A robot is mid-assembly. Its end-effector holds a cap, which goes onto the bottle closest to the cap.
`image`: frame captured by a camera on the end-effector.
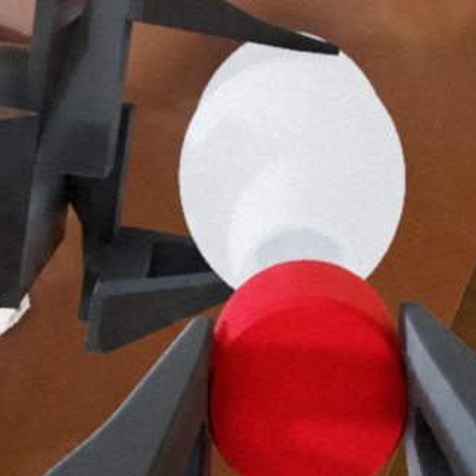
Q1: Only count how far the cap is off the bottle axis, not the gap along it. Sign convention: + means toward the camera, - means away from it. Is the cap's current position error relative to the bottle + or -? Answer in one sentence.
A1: The error is -.
